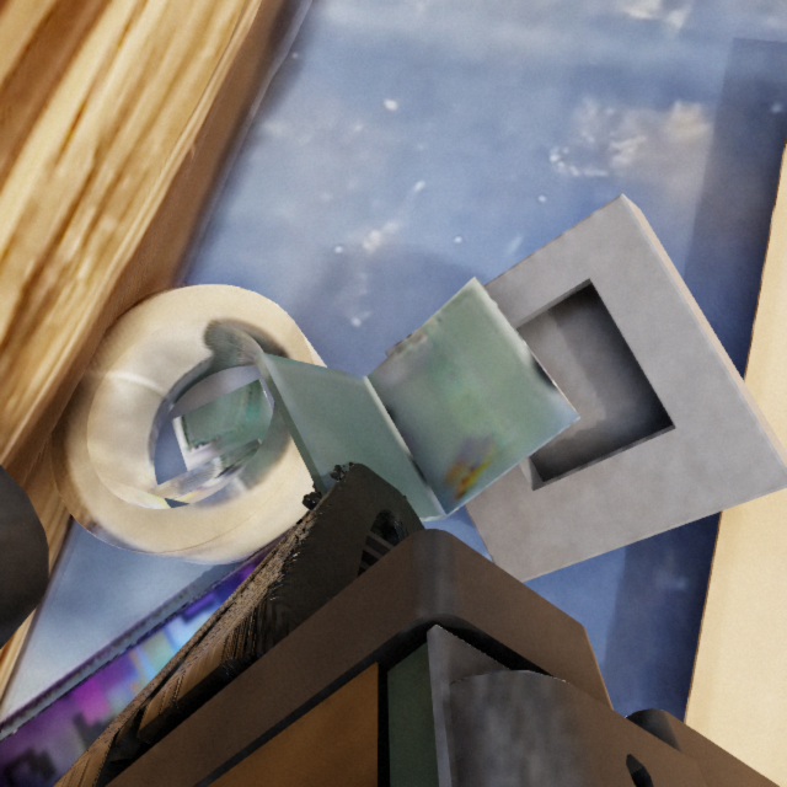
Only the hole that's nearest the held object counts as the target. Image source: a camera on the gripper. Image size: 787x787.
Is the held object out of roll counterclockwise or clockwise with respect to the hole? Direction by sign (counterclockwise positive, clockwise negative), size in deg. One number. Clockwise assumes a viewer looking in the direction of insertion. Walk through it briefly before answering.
Across its leading end, its midline runs from (403, 446) to (526, 343)
Matched to the hole, that would run from (397, 433) to (534, 357)
So it's rolled about 11° counterclockwise
Answer: +11
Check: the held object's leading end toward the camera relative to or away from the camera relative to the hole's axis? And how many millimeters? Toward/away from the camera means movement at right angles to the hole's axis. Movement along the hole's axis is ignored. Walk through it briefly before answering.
Leading end at (461, 398), hole at (560, 389)
Gap along the axis ≈ 30.2 mm
Pushed straight in, it lands at (502, 384)
Its miss has a component of 52.1 px away from the camera
Scale that way ≈ 3.32 px/mm
Offset = 52.1 / 3.32 = 15.7 mm
Answer: Away, 15.7 mm
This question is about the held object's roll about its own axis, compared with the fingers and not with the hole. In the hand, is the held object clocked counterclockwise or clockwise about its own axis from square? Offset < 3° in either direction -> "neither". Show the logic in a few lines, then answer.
Across its leading end, its midline runs from (403, 446) to (526, 343)
Square in the fingers, that would run from (404, 449) to (524, 341)
So it's rolled about 2° clockwise
Answer: neither
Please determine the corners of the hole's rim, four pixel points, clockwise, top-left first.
(460, 356), (589, 277), (676, 428), (533, 491)
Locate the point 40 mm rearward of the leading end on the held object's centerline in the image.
(368, 376)
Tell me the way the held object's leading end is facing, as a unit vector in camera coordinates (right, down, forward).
[0.56, 0.12, 0.82]
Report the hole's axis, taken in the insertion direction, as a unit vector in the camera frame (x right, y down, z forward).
[0.50, -0.12, 0.86]
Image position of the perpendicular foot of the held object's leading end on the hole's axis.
(527, 404)
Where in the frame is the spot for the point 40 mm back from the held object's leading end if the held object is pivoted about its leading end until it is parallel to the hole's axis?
(381, 424)
